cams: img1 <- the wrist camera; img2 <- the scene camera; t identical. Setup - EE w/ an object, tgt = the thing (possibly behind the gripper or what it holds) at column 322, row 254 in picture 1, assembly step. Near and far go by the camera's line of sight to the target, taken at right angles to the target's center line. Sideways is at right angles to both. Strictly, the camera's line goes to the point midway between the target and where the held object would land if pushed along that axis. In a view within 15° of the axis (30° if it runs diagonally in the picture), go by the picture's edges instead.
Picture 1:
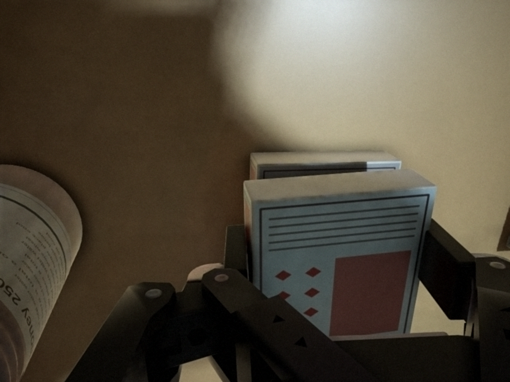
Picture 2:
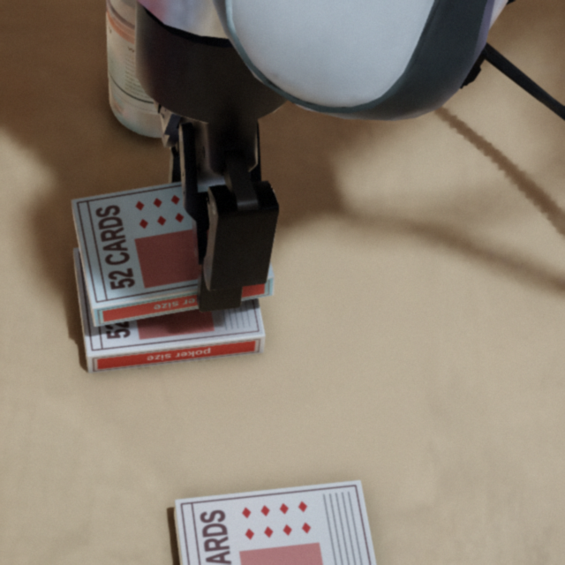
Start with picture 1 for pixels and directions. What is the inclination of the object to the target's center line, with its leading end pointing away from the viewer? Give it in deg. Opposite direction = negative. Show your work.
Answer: Leading end at [323, 274]
10 mm back along its center line: [331, 288]
If it were straight, that would be at [331, 288]
The difference has a component of 0.7 px away from the viewer
At about 2.03 px/mm, that's 0.7 / 2.03 = 0.3 mm
Its rear end leans asin(0.3 / 10) = 2° that way, so its leading end points toward the viewer
So: -2
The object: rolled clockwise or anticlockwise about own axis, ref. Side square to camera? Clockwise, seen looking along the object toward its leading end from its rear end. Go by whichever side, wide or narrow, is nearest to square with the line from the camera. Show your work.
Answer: Across its leading end, its midline runs from [245, 282] to [396, 266]
Square to the camera, that would run from [254, 310] to [393, 237]
So it's rolled about 27° clockwise
So: clockwise
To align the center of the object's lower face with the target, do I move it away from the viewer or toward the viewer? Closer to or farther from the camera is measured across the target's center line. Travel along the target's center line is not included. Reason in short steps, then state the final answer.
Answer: Picture 1: leading end at [323, 274], target at [322, 254]
Picture 2: leading end at [172, 257], target at [168, 291]
Let g be the gap along the axis, d the offset away from picture 1's camera, and s the offset to the right in picture 1
s ≈ -4.4 mm
In picture 1 it looks 6.8 mm out along the axis: 0.58 g + 0.81 d + 0.02 s = 6.8
In picture 2 it looks 17.1 mm out along the axis: 0.53 g - 0.56 d - 0.64 s = 17.1
Solving: g = 20.5 mm, d = -6.1 mm
So: away
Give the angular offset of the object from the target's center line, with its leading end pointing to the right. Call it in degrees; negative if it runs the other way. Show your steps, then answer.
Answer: Leading end at [323, 274]
10 mm back along its center line: [331, 288]
If it were straight, that would be at [331, 288]
The difference has a component of 0.6 px to the left
At about 2.54 px/mm, that's 0.6 / 2.54 = 0.2 mm
Its rear end leans asin(0.2 / 10) = 1° that way, so its leading end points to the right
So: 1
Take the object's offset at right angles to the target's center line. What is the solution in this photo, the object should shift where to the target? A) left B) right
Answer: B
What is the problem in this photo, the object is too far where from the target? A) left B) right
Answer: A
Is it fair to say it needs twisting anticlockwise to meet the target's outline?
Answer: No
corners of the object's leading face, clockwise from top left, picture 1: [243, 180], [411, 167], [384, 345], [247, 365]
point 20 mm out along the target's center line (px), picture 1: [338, 278]
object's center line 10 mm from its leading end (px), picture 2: [172, 246]
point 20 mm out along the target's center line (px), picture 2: [168, 270]
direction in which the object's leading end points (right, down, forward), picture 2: [-0.02, 0.53, 0.85]
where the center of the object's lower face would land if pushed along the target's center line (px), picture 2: [172, 278]
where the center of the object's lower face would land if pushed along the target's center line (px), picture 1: [308, 250]
